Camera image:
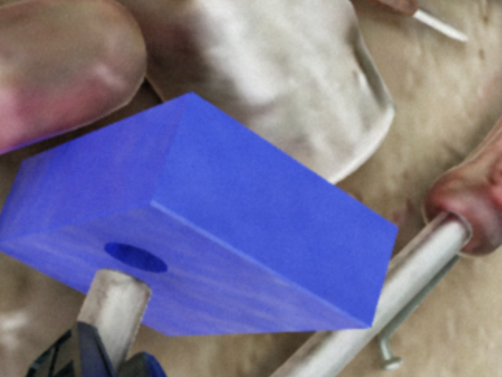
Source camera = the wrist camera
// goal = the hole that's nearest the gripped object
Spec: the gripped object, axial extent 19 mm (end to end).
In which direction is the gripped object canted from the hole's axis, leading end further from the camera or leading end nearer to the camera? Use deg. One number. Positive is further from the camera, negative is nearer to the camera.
-3
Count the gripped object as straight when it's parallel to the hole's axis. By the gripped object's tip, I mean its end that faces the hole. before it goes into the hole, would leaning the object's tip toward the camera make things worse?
yes
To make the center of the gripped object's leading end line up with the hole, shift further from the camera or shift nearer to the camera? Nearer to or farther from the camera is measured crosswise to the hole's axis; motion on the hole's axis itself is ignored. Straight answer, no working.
Further
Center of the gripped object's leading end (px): (125, 278)
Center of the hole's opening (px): (135, 257)
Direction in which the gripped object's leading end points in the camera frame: [0.34, -0.89, 0.29]
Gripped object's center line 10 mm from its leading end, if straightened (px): (105, 334)
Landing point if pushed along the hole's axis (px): (136, 249)
